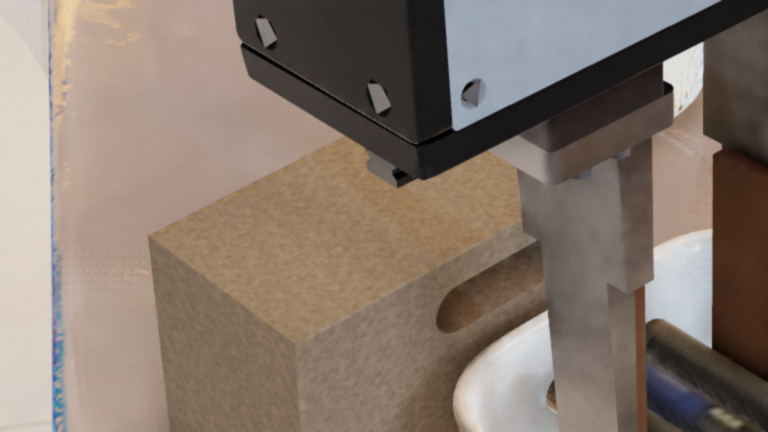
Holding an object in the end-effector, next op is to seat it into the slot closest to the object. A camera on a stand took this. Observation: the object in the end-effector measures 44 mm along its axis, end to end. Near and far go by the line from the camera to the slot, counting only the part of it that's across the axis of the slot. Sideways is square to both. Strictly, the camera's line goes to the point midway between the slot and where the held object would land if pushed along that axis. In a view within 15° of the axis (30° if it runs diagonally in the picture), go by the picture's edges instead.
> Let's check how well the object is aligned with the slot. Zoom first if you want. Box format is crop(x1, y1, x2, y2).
crop(348, 12, 768, 432)
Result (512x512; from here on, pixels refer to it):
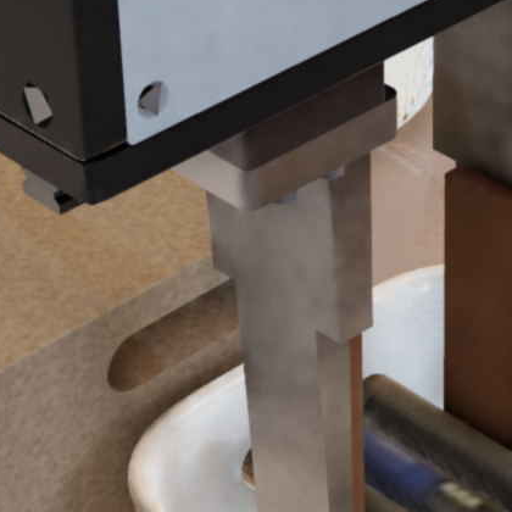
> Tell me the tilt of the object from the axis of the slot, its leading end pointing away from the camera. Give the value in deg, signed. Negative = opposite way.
5
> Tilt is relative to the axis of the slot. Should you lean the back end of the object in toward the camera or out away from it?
away
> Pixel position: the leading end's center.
(315, 427)
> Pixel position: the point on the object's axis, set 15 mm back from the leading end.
(383, 470)
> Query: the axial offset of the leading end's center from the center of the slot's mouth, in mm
23.1
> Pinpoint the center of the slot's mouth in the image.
(186, 330)
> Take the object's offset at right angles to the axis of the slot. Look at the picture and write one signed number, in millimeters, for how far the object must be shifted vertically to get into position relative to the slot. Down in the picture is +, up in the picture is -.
-1.6 mm
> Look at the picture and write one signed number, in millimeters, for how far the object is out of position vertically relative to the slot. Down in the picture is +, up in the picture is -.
+1.6 mm
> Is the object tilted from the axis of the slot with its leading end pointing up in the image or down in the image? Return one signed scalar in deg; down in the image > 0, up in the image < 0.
1
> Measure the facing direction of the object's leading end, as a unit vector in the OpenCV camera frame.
[-0.62, -0.39, 0.68]
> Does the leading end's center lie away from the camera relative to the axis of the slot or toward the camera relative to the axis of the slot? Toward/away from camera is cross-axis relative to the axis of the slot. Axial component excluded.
away
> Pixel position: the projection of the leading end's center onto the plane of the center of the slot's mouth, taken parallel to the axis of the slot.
(212, 359)
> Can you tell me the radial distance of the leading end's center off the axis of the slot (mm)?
10.4
